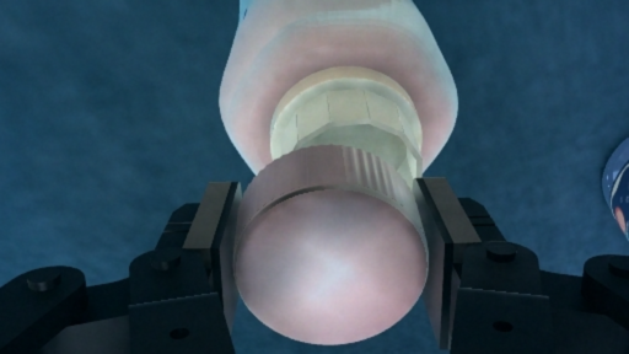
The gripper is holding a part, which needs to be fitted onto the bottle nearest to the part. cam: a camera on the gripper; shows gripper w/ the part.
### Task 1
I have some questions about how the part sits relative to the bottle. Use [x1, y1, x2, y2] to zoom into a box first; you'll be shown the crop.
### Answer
[150, 44, 460, 354]
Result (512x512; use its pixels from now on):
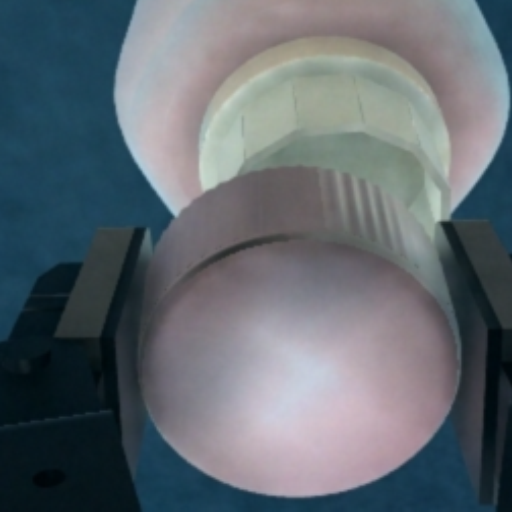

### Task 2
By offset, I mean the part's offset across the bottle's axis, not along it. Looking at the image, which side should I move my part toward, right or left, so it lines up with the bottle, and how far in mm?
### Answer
Right, 7.1 mm

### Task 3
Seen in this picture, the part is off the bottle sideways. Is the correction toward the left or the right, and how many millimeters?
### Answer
Toward the right, 7.1 mm

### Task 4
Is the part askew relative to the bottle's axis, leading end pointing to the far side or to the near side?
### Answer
Far side

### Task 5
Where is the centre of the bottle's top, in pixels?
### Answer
[335, 224]

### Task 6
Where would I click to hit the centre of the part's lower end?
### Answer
[293, 298]

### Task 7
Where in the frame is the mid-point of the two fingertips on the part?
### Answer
[294, 305]

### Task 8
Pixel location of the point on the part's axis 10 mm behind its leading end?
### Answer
[296, 341]

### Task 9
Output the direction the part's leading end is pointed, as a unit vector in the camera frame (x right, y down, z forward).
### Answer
[-0.02, -0.48, 0.88]

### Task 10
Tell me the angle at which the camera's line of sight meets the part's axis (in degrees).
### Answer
33

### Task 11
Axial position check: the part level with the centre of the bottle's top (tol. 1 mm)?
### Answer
No

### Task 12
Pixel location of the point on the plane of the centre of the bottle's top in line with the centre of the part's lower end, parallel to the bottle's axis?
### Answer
[286, 232]

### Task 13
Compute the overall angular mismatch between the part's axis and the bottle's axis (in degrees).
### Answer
7
